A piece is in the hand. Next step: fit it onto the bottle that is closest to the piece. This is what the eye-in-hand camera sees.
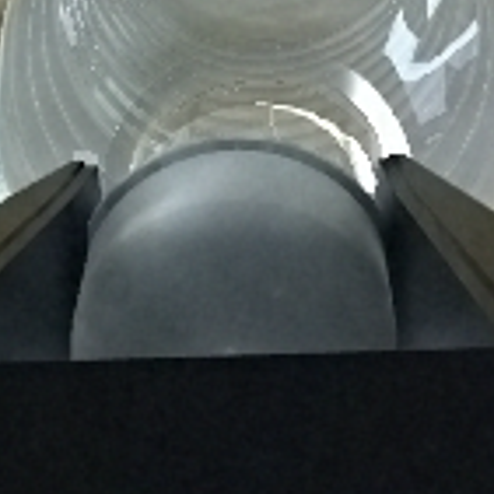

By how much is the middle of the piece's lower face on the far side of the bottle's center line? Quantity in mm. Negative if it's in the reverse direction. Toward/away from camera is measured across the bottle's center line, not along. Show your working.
Leading end at x=237, y=288, bottle at x=258, y=241
Gap along the axis ≈ 4.7 mm
Pushed straight on, it lands at x=238, y=267
Its miss has a component of 26.4 px away from the camera
Scale that way ≈ 10.67 px/mm
Offset = 26.4 / 10.67 = 2.5 mm
Final answer: 2.5

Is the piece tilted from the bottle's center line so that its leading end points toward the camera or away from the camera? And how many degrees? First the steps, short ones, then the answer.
Leading end at x=237, y=288
10 mm back along its center line: x=234, y=346
If it were straight, that would be at x=235, y=340
The difference has a component of 6.4 px away from the camera
At about 11.79 px/mm, that's 6.4 / 11.79 = 0.5 mm
Its rear end leans asin(0.5 / 10) = 3° that way, so its leading end points toward the camera
Final answer: toward, 3°
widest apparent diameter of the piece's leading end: 330 px
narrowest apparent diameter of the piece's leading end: 306 px
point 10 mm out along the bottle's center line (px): x=257, y=287
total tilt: 3°
